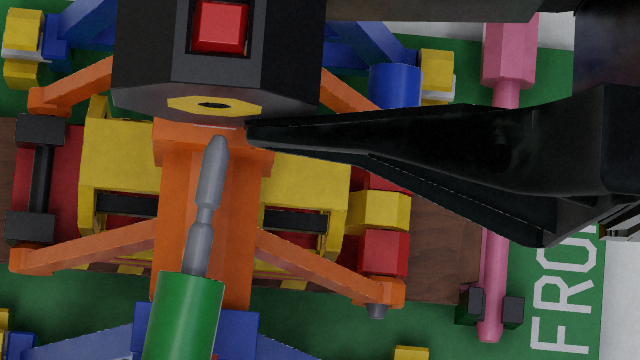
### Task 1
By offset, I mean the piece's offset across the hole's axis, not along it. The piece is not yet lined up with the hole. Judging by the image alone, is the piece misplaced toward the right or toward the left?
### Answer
Toward the right

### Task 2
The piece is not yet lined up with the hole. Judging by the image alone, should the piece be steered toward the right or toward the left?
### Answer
Toward the left

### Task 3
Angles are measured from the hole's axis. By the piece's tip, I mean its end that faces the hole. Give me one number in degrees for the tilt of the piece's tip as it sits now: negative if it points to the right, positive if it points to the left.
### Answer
-7°

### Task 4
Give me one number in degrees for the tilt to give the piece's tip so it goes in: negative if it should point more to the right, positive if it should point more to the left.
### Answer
+7°

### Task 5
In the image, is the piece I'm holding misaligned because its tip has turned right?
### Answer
Yes

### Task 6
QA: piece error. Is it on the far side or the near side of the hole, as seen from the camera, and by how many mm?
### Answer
Near side, 7.0 mm

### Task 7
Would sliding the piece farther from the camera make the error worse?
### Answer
No
